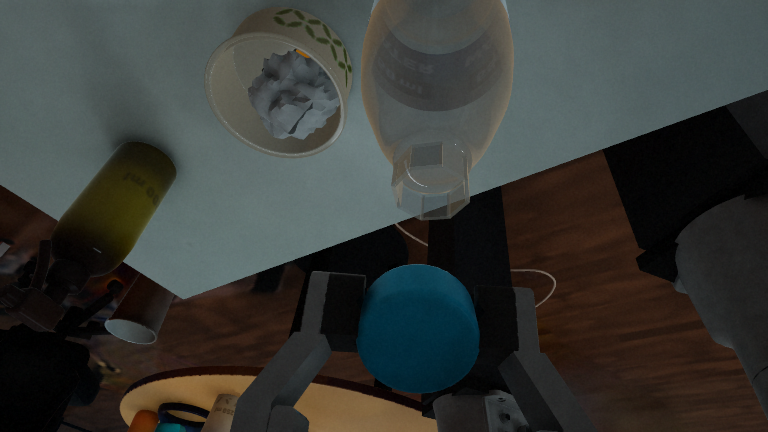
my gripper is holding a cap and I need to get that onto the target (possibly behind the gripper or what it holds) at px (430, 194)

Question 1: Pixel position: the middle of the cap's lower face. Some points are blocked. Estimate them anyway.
(417, 312)
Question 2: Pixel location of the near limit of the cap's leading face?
(418, 262)
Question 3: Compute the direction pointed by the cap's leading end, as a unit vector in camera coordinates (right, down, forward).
[0.06, -0.35, 0.93]
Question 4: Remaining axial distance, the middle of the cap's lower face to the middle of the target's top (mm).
37.0 mm
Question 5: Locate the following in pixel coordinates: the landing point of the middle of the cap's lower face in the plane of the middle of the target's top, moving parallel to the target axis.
(422, 215)
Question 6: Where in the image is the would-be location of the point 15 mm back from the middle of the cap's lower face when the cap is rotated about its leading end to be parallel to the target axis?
(414, 363)
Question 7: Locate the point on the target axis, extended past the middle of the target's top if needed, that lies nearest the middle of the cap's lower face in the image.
(426, 292)
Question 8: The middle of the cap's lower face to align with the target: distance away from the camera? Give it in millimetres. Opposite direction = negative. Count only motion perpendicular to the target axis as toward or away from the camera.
-10.1
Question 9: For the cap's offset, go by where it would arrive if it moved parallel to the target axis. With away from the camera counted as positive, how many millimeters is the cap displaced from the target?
10.1 mm
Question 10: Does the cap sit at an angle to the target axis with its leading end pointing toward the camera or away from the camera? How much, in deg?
Away, 26 degrees
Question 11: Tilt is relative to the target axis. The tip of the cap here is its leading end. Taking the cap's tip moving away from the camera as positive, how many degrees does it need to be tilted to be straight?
-26°
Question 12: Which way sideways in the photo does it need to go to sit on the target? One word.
right
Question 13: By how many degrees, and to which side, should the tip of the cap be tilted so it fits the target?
2° to the right
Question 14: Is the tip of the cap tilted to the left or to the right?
The tip is tilted to the left.
